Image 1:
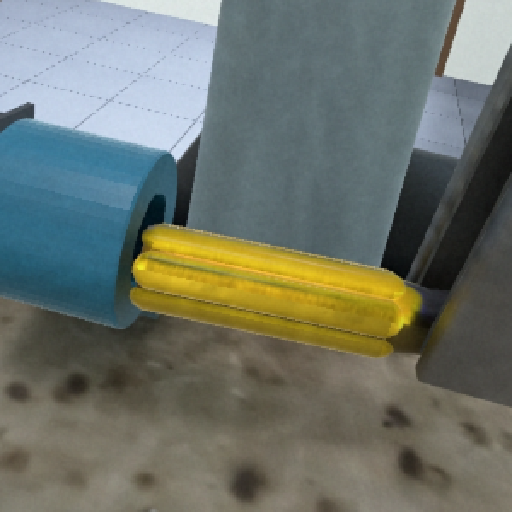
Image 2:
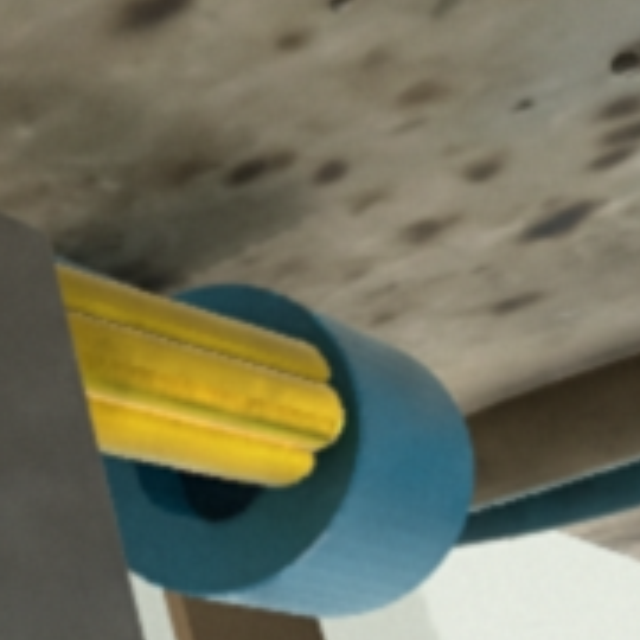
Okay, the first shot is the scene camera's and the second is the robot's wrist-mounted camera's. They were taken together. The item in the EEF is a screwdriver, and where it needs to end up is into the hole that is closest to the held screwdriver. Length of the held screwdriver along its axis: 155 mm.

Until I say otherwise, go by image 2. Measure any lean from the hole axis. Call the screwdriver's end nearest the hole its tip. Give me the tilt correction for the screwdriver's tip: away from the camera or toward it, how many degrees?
Away from the camera, 6°
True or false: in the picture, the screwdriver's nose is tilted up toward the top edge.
True
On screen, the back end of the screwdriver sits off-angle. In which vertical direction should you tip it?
Up
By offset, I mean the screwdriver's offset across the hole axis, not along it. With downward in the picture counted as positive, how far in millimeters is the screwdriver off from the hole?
-5.1 mm
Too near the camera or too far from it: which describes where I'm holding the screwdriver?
Too near the camera.
